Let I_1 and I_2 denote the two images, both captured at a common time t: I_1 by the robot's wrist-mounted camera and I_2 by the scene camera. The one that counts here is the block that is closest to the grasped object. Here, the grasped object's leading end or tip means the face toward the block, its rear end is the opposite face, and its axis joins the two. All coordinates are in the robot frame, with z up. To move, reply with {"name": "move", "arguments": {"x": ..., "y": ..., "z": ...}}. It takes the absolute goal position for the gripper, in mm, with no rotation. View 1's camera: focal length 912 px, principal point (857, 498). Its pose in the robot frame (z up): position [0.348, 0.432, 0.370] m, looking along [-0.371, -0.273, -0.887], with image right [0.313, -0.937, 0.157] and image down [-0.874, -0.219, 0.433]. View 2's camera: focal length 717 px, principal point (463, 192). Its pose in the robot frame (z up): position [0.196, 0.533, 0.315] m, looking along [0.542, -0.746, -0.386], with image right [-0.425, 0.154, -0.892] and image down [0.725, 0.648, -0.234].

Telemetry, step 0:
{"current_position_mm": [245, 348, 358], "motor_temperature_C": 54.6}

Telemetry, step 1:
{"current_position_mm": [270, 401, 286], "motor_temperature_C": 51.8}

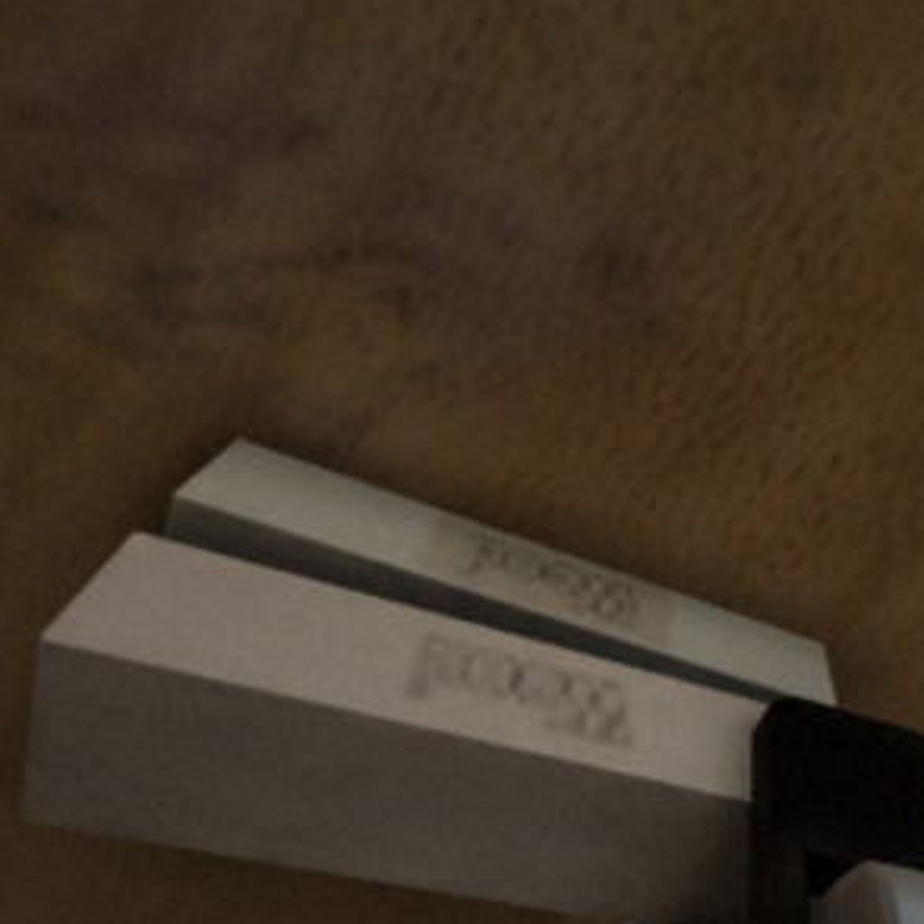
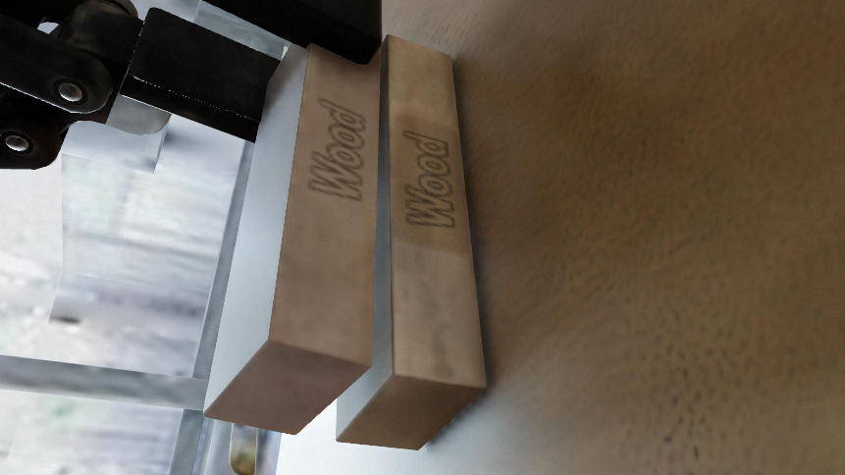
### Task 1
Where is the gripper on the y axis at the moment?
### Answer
401 mm
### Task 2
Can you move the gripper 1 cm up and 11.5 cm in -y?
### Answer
{"name": "move", "arguments": {"x": 270, "y": 286, "z": 296}}
